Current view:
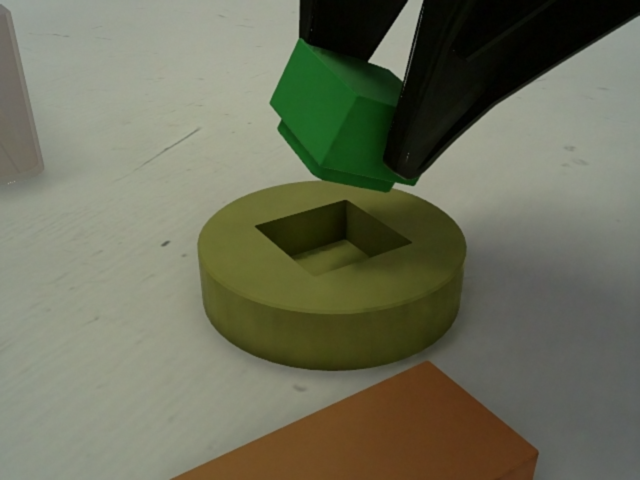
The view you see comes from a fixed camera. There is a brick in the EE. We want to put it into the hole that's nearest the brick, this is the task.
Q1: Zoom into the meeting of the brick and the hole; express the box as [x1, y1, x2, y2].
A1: [150, 10, 500, 360]
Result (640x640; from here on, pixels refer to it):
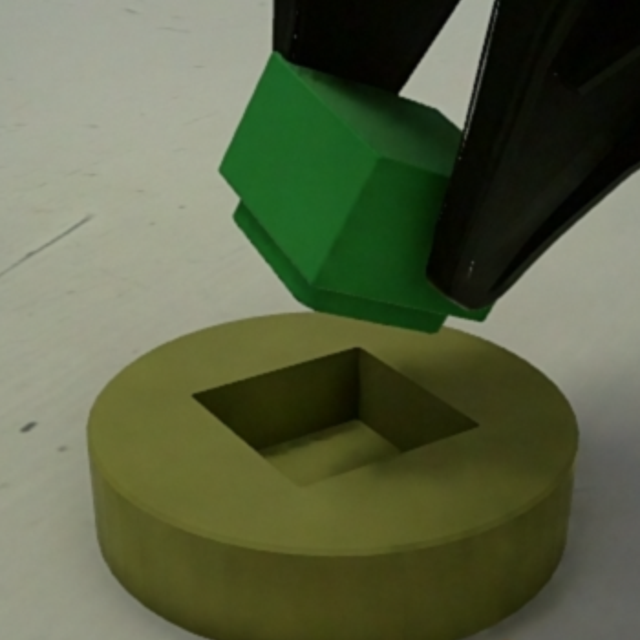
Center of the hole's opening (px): (332, 409)
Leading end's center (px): (334, 274)
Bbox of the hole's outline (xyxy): [189, 346, 481, 488]
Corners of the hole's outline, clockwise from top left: (189, 394), (358, 346), (481, 425), (299, 488)
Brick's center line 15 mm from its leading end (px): (382, 185)
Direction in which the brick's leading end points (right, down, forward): [-0.44, 0.79, 0.43]
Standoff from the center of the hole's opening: 22.7 mm
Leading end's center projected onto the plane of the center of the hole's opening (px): (333, 410)
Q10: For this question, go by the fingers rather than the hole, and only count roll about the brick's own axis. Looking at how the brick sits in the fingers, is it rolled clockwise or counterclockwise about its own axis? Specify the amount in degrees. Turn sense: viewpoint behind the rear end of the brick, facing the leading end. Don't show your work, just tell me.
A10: 13 degrees clockwise
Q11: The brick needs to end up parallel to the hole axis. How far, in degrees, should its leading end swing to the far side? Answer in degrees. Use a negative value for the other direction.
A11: 1
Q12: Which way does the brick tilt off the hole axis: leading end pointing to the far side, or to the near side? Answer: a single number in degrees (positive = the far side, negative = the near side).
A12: -1
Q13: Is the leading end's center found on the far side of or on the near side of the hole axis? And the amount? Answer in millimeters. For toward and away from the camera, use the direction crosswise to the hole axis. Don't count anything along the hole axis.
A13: 0.1 mm to the near side
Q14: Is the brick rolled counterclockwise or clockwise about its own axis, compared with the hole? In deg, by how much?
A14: 4 degrees clockwise
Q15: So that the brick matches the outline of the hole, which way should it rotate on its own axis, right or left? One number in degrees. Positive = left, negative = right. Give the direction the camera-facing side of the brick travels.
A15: -4
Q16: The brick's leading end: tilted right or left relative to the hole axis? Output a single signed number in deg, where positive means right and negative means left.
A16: -26
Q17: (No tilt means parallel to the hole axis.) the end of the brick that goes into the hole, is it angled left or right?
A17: left
